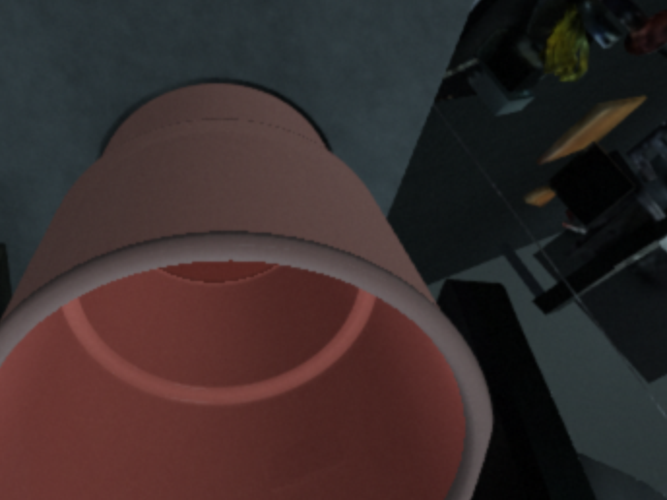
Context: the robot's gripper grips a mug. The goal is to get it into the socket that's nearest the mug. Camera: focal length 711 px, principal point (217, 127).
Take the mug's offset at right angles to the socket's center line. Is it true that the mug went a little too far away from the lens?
No
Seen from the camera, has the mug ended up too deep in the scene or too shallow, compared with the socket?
Too shallow
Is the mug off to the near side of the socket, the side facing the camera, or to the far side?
near
